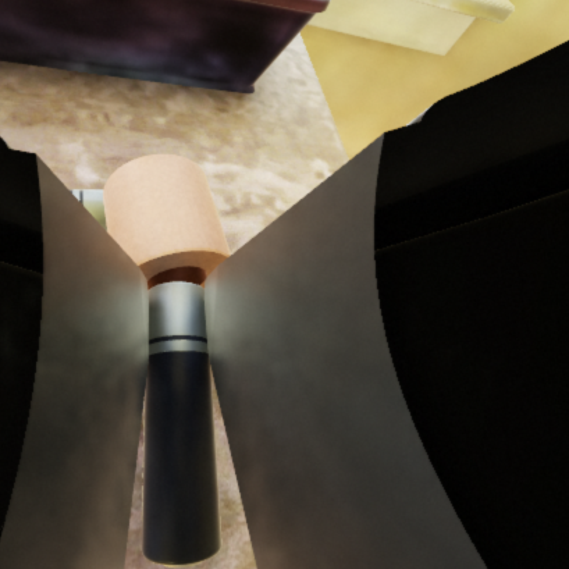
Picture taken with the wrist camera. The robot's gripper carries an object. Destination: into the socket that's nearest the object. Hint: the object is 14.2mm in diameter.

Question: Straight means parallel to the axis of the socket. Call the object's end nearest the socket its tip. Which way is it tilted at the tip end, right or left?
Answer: right

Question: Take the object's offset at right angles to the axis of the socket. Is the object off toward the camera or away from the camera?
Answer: toward the camera

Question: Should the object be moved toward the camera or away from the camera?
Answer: away from the camera
